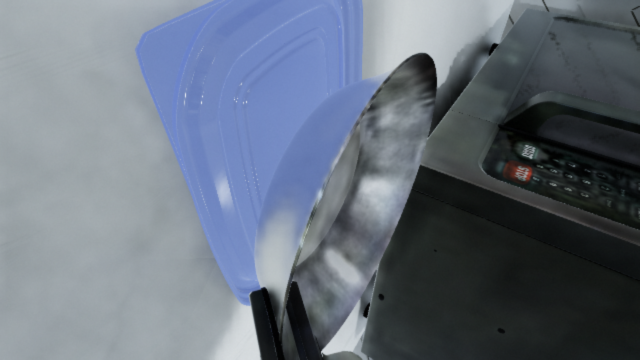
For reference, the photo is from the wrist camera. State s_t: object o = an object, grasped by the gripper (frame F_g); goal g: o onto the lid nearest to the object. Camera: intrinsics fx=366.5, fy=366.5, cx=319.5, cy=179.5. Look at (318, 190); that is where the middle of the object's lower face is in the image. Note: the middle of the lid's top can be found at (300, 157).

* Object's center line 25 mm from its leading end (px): (367, 211)
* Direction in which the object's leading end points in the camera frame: [-0.85, -0.36, 0.38]
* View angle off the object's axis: 68.1°

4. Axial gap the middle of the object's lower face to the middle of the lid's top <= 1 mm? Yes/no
No
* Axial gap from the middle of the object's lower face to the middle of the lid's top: 15.0 mm
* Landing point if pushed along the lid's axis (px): (291, 178)
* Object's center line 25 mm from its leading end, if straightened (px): (367, 212)
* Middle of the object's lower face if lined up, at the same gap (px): (327, 168)
